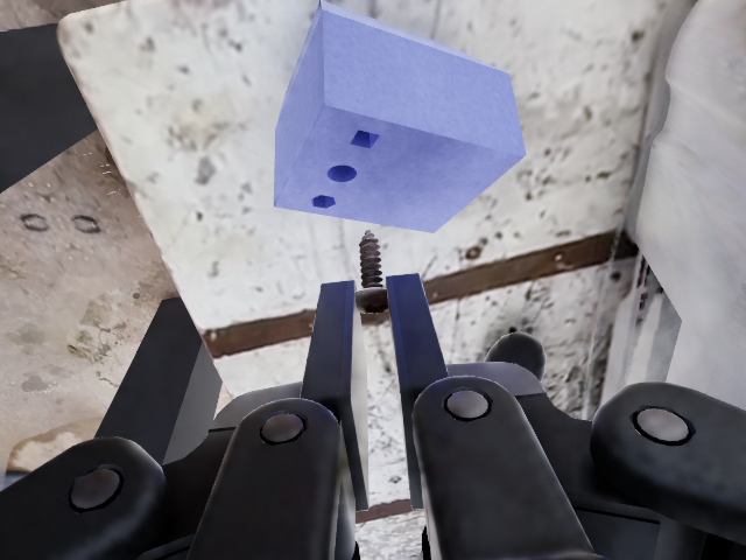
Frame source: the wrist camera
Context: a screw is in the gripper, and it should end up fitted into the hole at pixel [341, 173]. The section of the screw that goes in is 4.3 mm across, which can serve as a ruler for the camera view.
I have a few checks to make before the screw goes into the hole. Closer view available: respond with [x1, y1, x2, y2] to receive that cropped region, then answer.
[200, 70, 470, 340]
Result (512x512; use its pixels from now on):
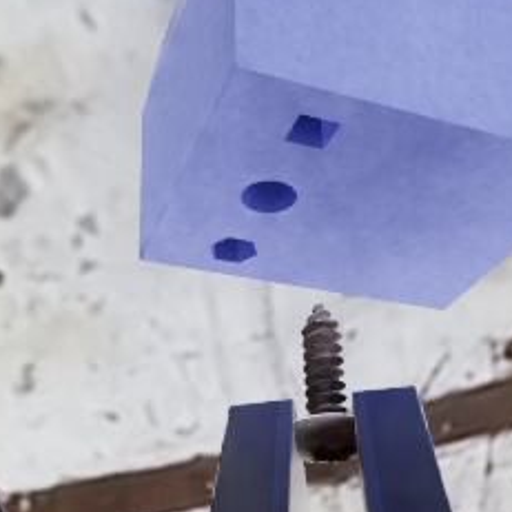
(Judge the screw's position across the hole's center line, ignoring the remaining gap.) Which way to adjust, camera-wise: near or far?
Far.
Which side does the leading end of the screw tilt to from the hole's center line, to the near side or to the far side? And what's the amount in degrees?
1 deg to the far side
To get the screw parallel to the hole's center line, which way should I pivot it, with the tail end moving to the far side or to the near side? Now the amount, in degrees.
1 deg to the far side
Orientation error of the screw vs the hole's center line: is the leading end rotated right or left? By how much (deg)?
0 deg
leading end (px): (318, 306)
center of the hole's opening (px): (269, 197)
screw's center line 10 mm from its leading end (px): (324, 392)
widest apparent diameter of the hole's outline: 56 px
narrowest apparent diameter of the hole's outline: 32 px
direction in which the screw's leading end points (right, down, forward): [-0.06, -0.92, 0.38]
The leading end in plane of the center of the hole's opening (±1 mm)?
no
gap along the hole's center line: 0.015 m
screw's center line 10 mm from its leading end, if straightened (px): (323, 392)
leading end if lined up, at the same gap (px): (273, 316)
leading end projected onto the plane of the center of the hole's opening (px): (311, 185)
